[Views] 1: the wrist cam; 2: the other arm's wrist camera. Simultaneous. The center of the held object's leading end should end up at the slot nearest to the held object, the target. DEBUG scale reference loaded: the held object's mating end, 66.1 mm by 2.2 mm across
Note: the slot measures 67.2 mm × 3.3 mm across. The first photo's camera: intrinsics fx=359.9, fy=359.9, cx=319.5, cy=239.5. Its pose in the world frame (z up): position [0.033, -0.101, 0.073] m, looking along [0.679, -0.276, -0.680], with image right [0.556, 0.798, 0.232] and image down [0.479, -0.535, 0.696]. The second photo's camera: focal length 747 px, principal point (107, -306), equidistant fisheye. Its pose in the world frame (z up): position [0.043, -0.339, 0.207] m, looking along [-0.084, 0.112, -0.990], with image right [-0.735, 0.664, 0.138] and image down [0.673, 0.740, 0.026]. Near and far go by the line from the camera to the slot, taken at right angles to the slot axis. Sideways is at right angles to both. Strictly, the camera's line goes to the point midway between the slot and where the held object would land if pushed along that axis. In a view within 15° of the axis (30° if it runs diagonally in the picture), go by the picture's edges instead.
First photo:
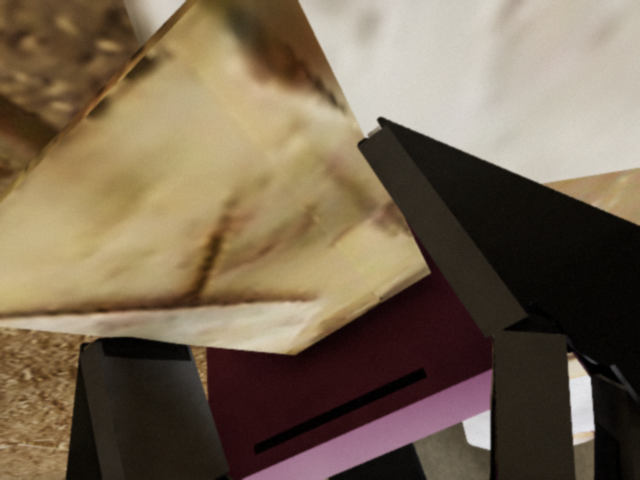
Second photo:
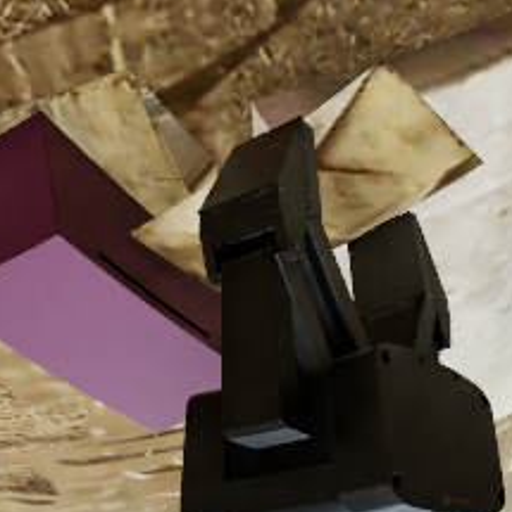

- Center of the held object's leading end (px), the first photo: (358, 313)
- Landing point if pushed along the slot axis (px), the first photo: (362, 317)
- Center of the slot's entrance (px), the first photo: (335, 413)
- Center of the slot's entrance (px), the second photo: (158, 300)
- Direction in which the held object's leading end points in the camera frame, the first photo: [0.48, 0.36, 0.80]
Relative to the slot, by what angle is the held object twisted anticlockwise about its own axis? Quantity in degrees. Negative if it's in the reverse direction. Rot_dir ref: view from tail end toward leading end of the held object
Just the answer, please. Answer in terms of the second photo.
+2
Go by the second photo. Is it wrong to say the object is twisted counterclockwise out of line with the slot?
No
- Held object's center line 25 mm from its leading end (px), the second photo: (238, 239)
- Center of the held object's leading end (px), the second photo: (182, 268)
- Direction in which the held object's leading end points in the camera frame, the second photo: [-0.77, 0.63, 0.10]
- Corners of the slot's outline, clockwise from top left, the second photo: (96, 249), (209, 334), (211, 341), (98, 256)
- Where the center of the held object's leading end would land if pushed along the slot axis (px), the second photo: (174, 272)
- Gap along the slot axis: 3.7 mm
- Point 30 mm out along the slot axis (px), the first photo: (289, 392)
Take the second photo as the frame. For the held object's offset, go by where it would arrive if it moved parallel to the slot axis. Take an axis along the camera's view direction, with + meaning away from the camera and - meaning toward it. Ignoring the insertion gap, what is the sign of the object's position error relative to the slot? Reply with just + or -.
+
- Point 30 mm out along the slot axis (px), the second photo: (235, 255)
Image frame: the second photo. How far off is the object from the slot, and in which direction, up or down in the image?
6.1 mm up
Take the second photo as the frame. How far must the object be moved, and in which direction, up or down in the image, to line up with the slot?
6.1 mm down
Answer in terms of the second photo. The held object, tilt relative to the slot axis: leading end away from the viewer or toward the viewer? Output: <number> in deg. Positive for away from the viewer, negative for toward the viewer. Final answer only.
+11
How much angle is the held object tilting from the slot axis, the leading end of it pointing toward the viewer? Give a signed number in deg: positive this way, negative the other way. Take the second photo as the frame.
-11
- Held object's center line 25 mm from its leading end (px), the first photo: (328, 298)
